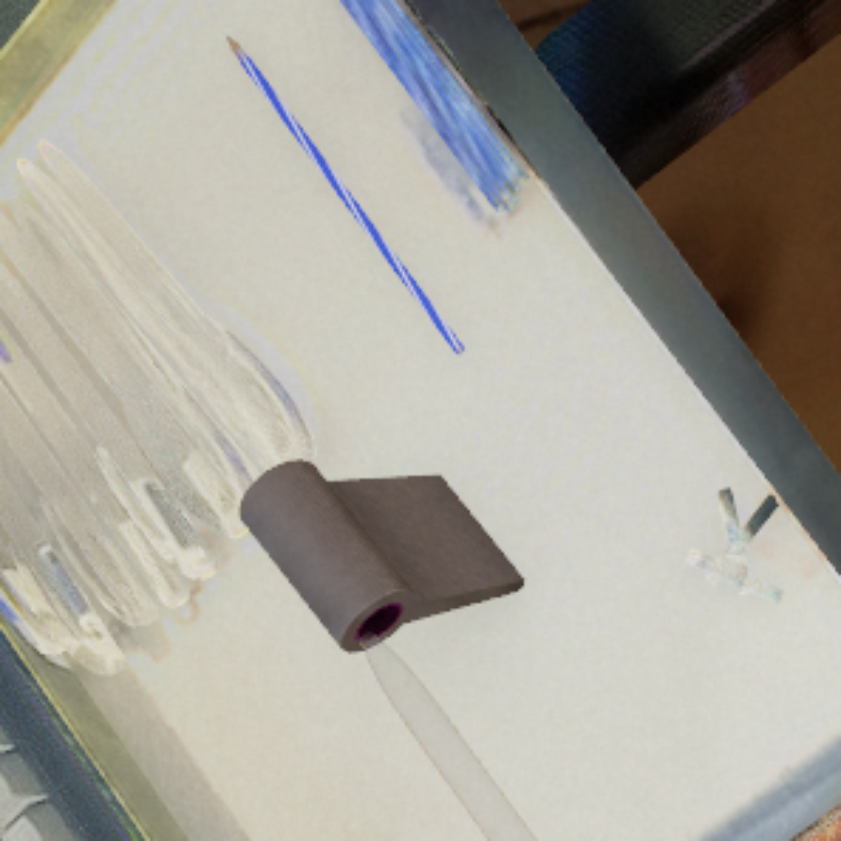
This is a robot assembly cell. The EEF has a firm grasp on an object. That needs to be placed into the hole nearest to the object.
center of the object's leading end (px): [366, 637]
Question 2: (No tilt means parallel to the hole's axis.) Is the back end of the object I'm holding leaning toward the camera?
Yes.
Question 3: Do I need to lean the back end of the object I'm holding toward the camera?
No.
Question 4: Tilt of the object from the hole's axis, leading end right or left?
right
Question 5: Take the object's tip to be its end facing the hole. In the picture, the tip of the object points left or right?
right
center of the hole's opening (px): [379, 622]
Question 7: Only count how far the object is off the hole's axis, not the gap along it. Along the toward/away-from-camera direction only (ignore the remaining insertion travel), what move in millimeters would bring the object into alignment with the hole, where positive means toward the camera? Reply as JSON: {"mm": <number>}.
{"mm": -3}
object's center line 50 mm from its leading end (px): [483, 800]
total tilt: 11°
